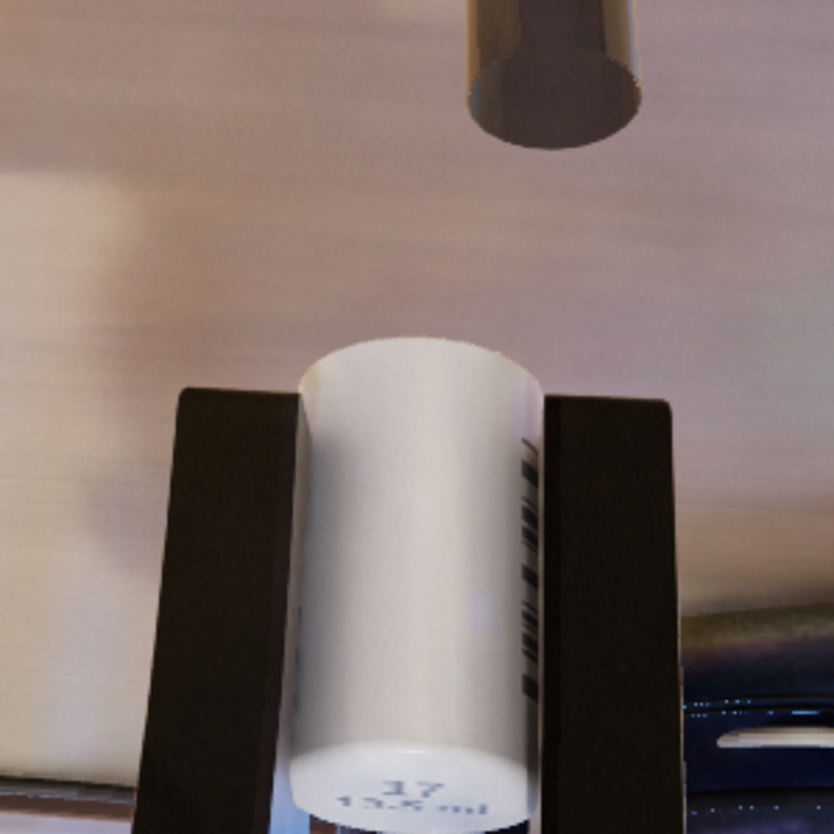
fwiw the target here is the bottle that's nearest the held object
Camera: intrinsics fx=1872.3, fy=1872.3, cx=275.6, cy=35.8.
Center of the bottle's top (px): [553, 100]
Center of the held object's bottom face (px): [420, 396]
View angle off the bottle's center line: 53°
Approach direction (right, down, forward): [0.06, -0.78, 0.62]
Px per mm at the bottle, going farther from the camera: 7.9
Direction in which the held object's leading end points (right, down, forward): [0.07, -0.78, 0.62]
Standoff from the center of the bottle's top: 22.4 mm
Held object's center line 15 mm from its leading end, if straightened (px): [418, 602]
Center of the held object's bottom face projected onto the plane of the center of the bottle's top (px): [422, 137]
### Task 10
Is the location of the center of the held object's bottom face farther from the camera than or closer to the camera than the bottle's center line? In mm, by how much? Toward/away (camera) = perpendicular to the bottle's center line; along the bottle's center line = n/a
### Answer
4.6 mm farther
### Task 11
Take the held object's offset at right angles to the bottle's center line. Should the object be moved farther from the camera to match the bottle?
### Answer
No
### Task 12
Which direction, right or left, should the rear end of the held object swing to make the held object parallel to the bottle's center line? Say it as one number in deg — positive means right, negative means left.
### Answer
1
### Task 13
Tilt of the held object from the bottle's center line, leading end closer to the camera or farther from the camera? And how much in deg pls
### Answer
0°
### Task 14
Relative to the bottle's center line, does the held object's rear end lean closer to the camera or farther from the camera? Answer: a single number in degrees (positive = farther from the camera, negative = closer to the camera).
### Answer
0
